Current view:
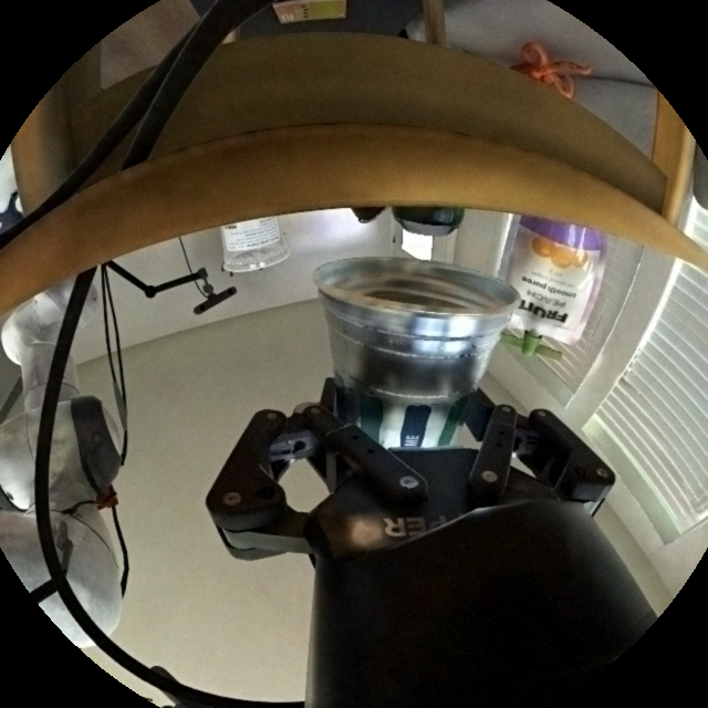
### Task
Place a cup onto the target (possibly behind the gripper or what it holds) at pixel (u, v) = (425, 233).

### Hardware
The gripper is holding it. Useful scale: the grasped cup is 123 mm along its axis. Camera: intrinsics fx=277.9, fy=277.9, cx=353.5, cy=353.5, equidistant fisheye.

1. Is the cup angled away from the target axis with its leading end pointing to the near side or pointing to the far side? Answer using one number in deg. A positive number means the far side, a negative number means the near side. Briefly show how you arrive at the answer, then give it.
Leading end at (418, 273)
50 mm back along its center line: (406, 366)
If it were straight, that would be at (408, 356)
The difference has a component of 11.8 px to the near side
At about 1.2 px/mm, that's 11.8 / 1.2 = 9.8 mm
Its tail end leans asin(9.8 / 50) = 11° that way, so its leading end points to the far side
Answer: 11
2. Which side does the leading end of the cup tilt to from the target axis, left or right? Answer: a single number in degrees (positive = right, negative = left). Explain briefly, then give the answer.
Leading end at (418, 273)
50 mm back along its center line: (406, 366)
If it were straight, that would be at (408, 356)
The difference has a component of 0.4 px left
At about 1.82 px/mm, that's 0.4 / 1.82 = 0.2 mm
Its tail end leans asin(0.2 / 50) = 0° that way
Answer: 0
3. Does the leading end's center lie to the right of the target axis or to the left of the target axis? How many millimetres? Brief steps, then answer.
Leading end at (418, 273), target at (425, 233)
Gap along the axis ≈ 19.3 mm
Pushed straight on, it lands at (421, 233)
Its miss has a component of 4.5 px left
Scale that way ≈ 2.32 px/mm
Offset = 4.5 / 2.32 = 1.9 mm
Answer: 1.9 mm left
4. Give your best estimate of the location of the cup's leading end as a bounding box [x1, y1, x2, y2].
[312, 255, 522, 309]
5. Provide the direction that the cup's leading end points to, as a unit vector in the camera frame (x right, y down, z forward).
[0.03, -0.87, -0.49]
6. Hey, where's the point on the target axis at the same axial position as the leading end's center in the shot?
(422, 273)
